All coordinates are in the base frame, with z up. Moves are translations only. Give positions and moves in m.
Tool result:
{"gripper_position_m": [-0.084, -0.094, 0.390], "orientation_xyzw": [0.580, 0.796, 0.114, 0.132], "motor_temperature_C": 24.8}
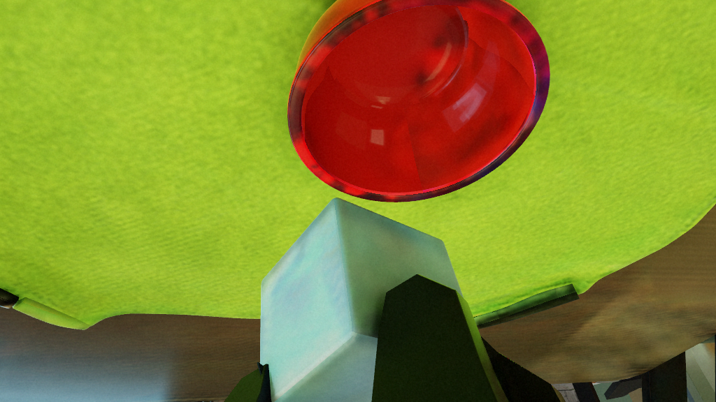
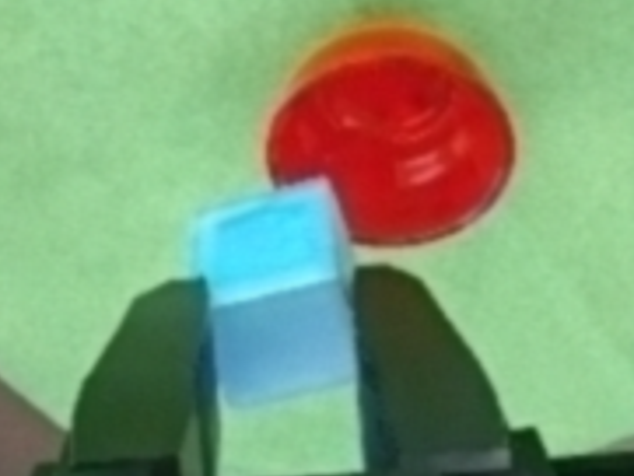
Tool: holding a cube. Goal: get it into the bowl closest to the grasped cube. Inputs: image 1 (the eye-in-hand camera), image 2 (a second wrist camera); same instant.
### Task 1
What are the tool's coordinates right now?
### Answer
[-0.084, -0.094, 0.390]
